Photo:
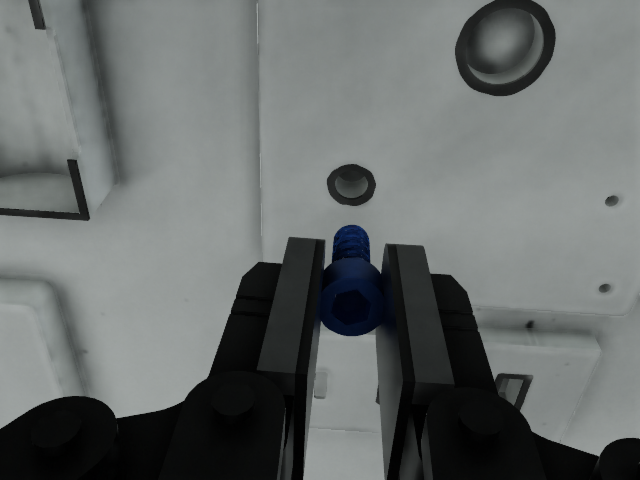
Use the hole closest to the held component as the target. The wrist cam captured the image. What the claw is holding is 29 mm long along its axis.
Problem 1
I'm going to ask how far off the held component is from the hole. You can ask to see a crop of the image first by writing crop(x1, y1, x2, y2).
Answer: crop(200, 70, 490, 360)
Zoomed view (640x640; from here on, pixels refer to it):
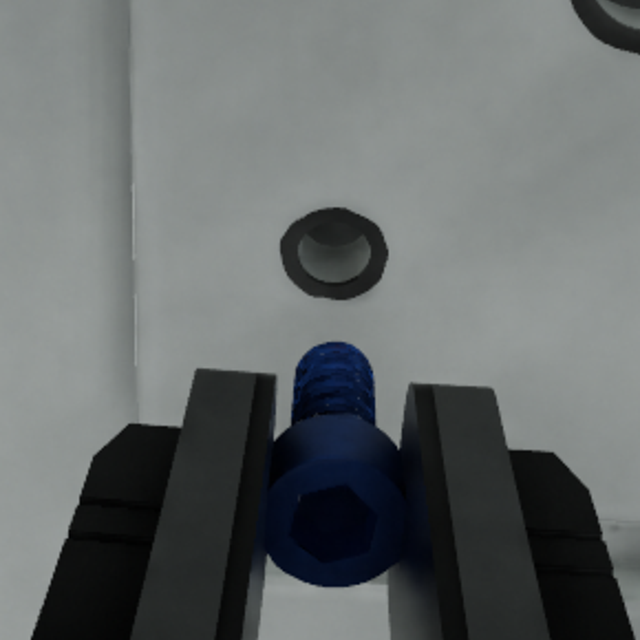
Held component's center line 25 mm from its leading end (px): [334, 502]
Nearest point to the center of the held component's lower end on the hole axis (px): [332, 378]
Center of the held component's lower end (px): [334, 377]
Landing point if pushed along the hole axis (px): [336, 253]
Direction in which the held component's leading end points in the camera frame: [0.05, -0.42, 0.90]
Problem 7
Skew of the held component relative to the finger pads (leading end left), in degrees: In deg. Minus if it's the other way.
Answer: +0.2
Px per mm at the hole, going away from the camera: 7.3
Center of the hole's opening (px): [334, 254]
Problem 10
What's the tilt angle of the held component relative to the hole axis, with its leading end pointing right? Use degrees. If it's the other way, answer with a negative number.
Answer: -0.4
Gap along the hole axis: 25.9 mm
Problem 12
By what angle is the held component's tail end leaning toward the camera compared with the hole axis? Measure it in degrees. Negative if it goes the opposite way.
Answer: +10.0
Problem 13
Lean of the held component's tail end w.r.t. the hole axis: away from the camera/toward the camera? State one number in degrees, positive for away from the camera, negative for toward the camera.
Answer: -10.0
